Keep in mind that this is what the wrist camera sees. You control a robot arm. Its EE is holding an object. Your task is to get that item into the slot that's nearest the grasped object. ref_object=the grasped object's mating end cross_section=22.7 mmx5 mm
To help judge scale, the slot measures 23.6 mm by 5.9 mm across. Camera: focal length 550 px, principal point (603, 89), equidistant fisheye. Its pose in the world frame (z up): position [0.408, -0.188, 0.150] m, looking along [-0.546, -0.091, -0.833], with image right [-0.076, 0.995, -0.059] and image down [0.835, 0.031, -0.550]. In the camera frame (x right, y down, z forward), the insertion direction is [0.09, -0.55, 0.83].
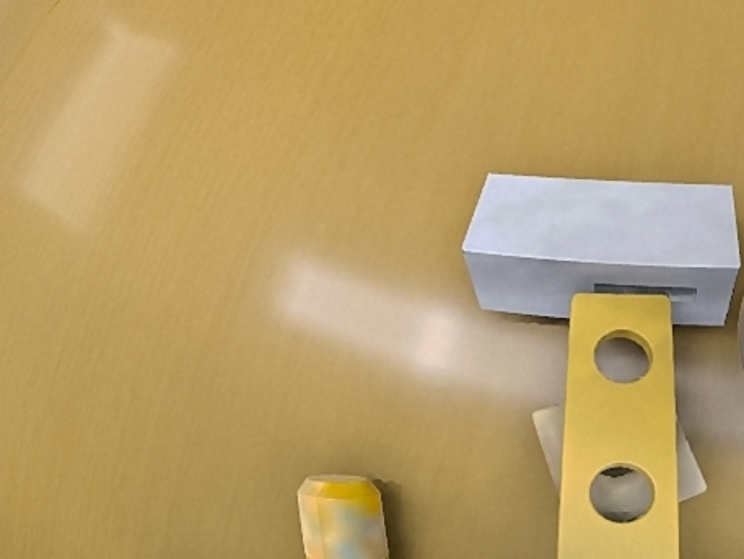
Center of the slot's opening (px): (644, 293)
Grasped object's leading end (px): (621, 296)
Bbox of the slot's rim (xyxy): [593, 282, 697, 302]
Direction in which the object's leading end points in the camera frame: [0.03, -0.67, 0.74]
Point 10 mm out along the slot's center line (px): (642, 329)
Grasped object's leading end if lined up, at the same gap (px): (644, 298)
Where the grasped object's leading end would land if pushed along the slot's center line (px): (622, 291)
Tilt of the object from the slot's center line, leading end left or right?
Left
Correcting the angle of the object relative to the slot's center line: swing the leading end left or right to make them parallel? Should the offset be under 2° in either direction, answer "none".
Right
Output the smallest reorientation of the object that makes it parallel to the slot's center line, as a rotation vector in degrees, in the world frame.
[1, -9, -3]
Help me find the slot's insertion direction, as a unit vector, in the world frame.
[-0.92, 0.00, -0.39]
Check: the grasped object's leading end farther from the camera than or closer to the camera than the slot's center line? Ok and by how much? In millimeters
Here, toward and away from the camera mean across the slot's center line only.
0 mm
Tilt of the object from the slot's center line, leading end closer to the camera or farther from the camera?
Closer
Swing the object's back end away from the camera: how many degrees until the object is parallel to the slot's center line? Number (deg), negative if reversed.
-8.6
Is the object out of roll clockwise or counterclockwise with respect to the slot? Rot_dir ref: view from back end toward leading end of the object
Clockwise
